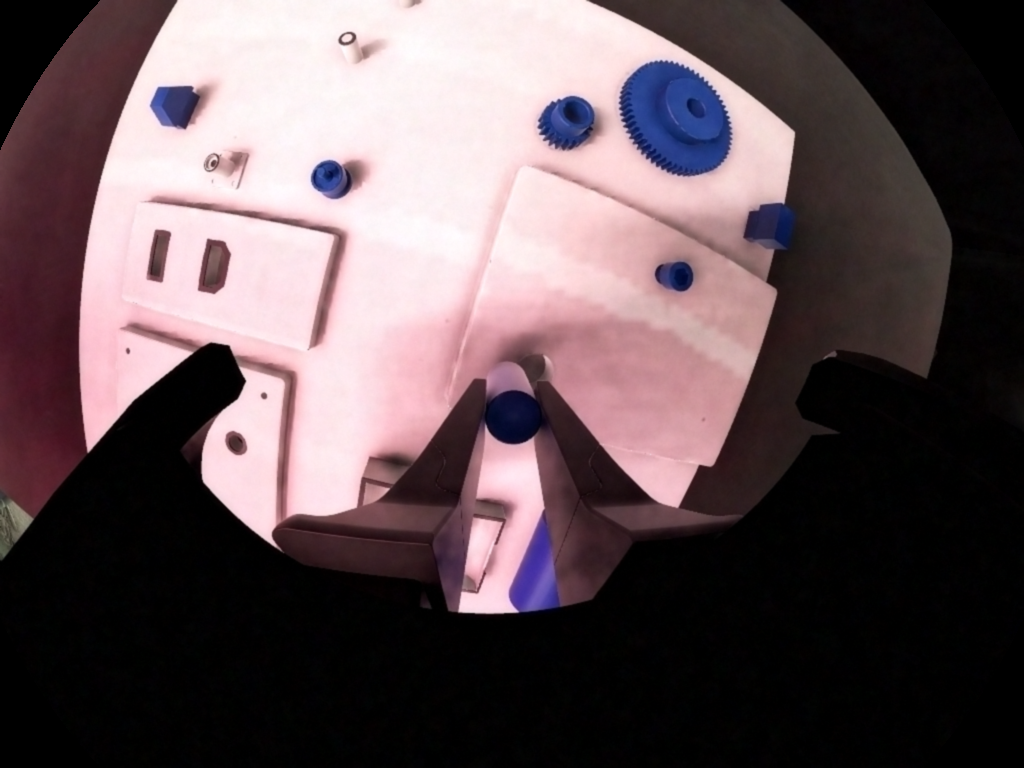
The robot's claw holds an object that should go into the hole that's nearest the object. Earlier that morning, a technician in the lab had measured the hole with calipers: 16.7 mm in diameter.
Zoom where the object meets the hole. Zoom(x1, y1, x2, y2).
zoom(410, 300, 590, 480)
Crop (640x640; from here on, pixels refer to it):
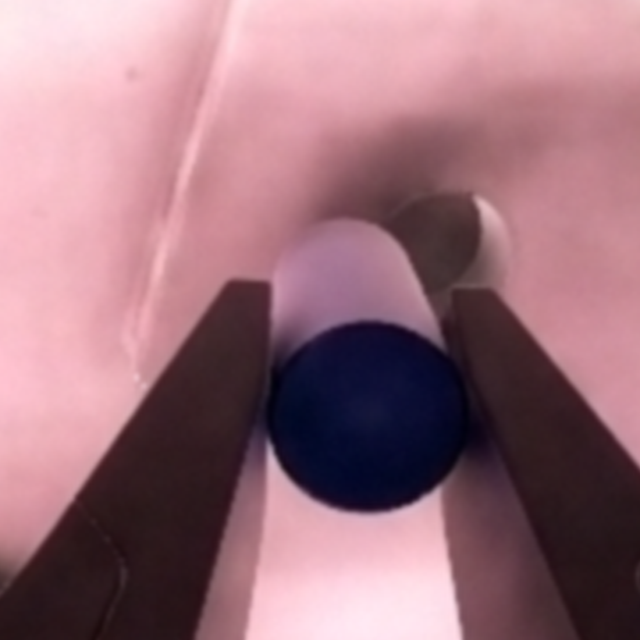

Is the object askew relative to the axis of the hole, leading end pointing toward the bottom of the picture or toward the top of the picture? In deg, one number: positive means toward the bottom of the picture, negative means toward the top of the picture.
4

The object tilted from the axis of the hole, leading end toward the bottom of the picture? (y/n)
Yes

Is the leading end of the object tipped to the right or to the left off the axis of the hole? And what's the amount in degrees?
7° right

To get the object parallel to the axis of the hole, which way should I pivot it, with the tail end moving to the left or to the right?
Right

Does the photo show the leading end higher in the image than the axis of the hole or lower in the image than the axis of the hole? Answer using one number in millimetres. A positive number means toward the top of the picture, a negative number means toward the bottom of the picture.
-2

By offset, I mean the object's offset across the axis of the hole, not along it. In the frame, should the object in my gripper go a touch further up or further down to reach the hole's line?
up
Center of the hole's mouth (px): (441, 259)
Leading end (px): (343, 287)
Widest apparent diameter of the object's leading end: 142 px
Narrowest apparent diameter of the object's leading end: 138 px
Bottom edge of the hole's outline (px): (440, 328)
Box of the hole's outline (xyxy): [371, 189, 510, 327]
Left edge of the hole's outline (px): (370, 262)
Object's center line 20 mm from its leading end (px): (350, 329)
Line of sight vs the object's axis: 12°
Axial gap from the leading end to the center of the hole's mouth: 5 mm
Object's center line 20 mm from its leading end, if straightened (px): (374, 342)
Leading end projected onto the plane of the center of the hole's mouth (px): (337, 276)
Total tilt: 8°
